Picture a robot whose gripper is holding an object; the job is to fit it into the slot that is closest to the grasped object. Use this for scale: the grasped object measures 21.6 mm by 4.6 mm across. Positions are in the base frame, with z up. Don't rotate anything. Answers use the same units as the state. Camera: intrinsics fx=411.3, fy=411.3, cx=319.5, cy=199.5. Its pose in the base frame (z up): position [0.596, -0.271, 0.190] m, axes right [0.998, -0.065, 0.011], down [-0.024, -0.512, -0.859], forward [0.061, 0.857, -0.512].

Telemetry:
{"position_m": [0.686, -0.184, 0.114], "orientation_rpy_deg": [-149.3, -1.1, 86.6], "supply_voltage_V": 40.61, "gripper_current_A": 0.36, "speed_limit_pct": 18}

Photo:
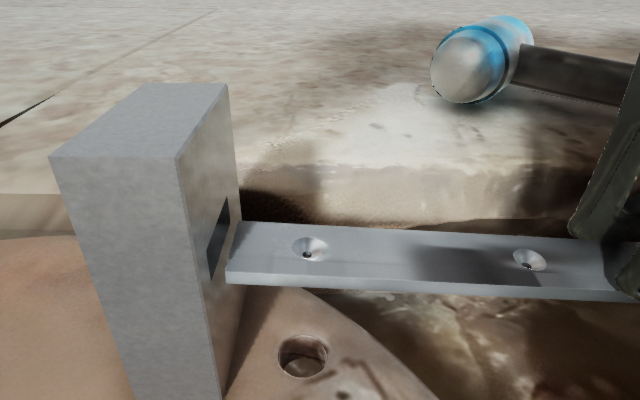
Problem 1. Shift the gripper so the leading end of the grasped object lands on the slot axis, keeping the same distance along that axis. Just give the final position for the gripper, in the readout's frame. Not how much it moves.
[0.686, -0.183, 0.118]
